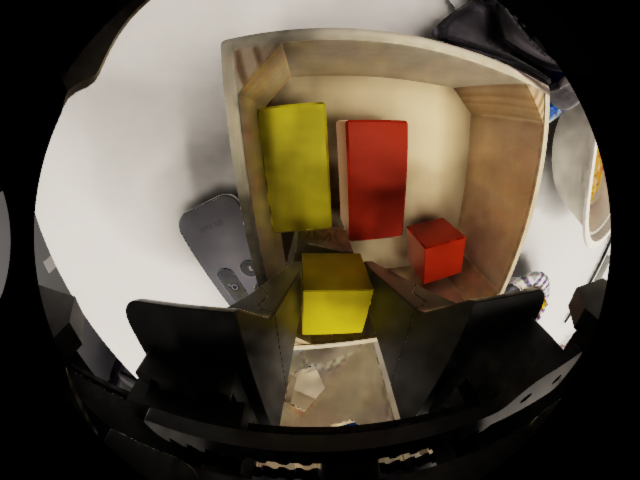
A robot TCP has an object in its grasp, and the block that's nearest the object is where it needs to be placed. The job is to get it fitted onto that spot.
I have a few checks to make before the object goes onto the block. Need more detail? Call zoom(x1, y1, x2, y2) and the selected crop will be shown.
zoom(280, 200, 420, 340)
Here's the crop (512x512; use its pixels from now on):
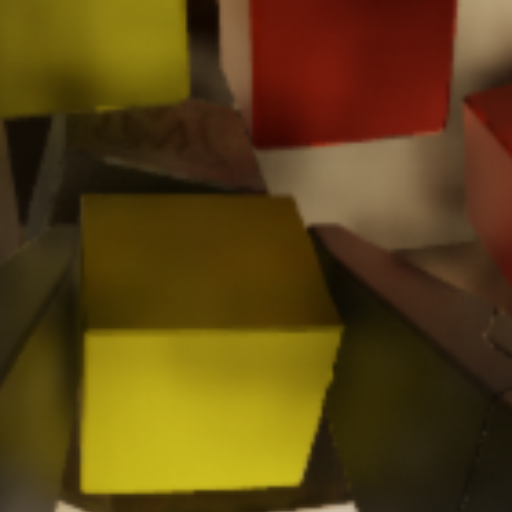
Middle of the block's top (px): x=141, y=258
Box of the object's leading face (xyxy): [77, 192, 294, 351]
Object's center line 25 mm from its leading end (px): x=203, y=407
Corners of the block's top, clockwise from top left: x=63, y=148, x=274, y=194, x=207, y=349, x=18, y=316
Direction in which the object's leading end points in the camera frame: [-0.08, -0.50, 0.86]
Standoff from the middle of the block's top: 0.1 cm
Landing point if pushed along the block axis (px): x=179, y=272
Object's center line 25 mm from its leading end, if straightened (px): x=201, y=403
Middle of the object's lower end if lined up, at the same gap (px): x=142, y=263
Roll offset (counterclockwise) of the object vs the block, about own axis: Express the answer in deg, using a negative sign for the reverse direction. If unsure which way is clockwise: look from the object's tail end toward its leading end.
13
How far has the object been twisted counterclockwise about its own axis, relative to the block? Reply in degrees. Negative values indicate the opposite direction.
13
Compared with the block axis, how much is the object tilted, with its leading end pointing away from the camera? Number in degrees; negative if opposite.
-2
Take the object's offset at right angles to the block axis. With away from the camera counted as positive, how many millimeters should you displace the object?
-3 mm
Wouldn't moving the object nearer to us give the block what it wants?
Yes
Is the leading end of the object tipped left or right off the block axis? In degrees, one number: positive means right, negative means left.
0
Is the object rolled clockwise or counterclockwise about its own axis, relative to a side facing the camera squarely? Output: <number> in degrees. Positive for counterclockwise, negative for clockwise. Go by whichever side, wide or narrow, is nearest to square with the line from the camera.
-13
